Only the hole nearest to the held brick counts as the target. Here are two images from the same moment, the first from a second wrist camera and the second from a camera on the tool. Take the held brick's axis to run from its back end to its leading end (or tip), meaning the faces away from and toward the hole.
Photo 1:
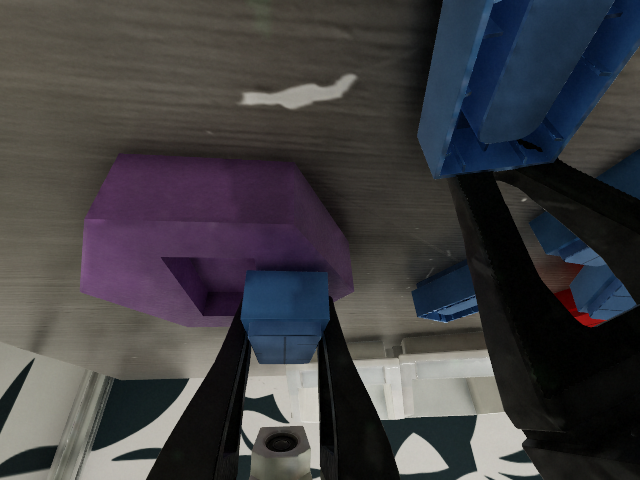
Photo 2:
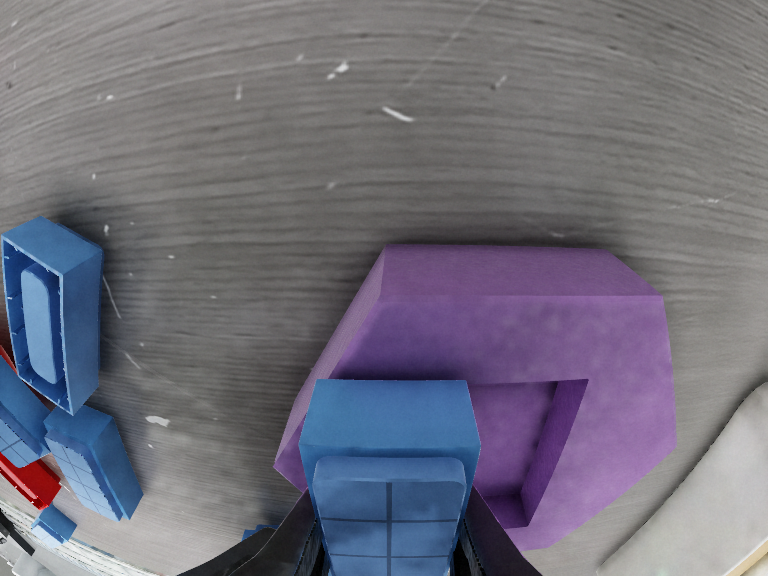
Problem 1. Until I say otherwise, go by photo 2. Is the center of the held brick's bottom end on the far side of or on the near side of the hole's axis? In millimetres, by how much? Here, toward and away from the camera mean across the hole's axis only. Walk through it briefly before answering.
Photo 2: leading end at [390, 474], hole at [498, 473]
Photo 1: leading end at [286, 300], hole at [223, 292]
Let g be the gap along the axis, d the offset away from photo 2's camera, and s the offset to the right in photo 2
s ≈ -28.5 mm
In photo 2 it looks -5.4 mm out along the axis: 0.81 g + 0.58 d + 0.09 s = -5.4
In photo 1 it looks 0.9 mm out along the axis: 0.92 g - 0.36 d + 0.14 s = 0.9
Solving: g = 2.2 mm, d = -8.0 mm
So: 8.0 mm to the near side

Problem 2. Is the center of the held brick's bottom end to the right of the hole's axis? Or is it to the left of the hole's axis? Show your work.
Leading end at [390, 474], hole at [498, 473]
Gap along the axis ≈ 2.3 mm
Pushed straight in, it lands at [390, 468]
Its miss has a component of 107.0 px left
Scale that way ≈ 3.75 px/mm
Offset = 107.0 / 3.75 = 28.5 mm
So: left

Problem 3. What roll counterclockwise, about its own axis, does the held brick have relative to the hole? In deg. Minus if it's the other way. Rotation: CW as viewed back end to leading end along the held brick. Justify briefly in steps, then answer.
Across its leading end, its midline runs from [329, 472] to [451, 473]
Matched to the hole, that would run from [329, 472] to [451, 473]
So it's rolled about 0°
So: 0

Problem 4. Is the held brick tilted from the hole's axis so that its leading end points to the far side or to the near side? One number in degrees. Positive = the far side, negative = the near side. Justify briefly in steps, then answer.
Leading end at [390, 474]
20 mm back along its center line: [389, 540]
If it were straight, that would be at [387, 541]
The difference has a component of 0.6 px to the near side
At about 2.04 px/mm, that's 0.6 / 2.04 = 0.3 mm
Its back end leans asin(0.3 / 20) = 1° that way, so its leading end points to the far side
So: 1
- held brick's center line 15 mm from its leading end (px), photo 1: [285, 331]
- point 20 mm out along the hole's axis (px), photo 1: [217, 336]
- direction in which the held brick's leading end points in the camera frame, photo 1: [-0.03, -0.84, 0.54]
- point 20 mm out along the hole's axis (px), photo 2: [510, 535]
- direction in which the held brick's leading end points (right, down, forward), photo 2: [0.03, -0.41, 0.91]
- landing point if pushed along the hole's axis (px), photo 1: [286, 295]

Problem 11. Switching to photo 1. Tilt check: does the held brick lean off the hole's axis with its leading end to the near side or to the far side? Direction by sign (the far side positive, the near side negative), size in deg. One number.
-1

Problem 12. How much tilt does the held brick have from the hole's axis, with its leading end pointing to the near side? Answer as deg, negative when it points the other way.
1
